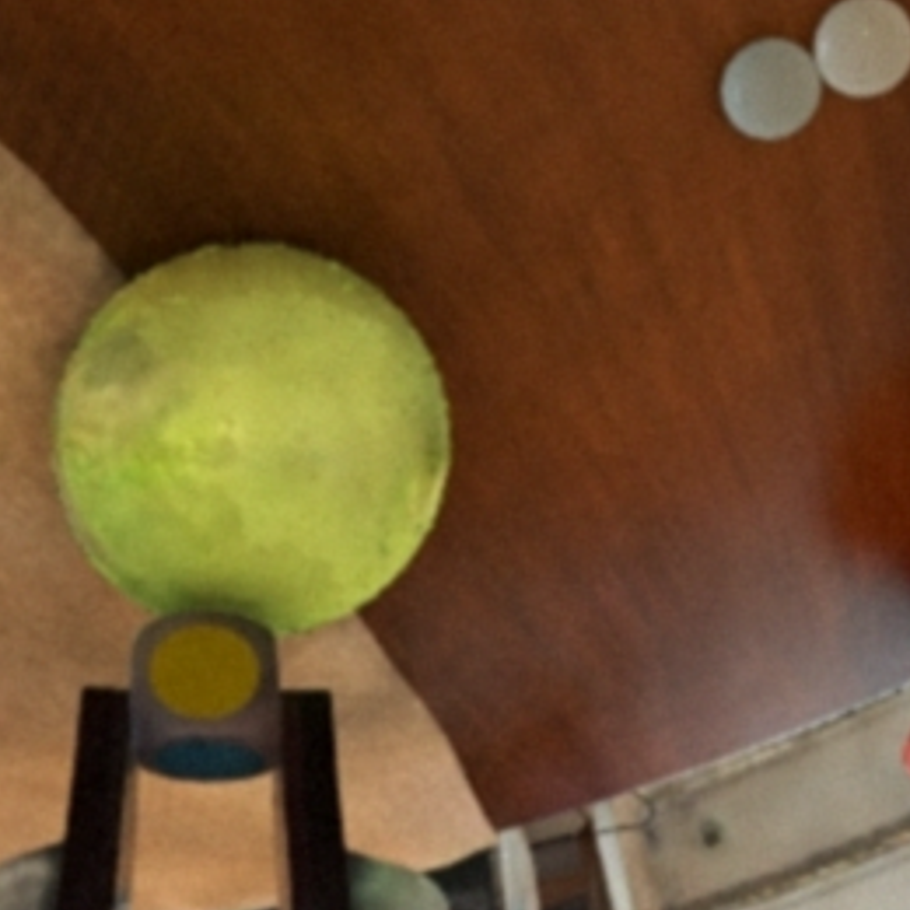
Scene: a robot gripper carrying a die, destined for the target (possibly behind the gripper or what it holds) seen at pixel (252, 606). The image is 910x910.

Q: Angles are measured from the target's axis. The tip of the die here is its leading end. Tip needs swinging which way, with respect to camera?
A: Away from the camera.
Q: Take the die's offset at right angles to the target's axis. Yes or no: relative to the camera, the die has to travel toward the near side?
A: Yes
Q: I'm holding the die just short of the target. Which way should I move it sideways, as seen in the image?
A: Right.
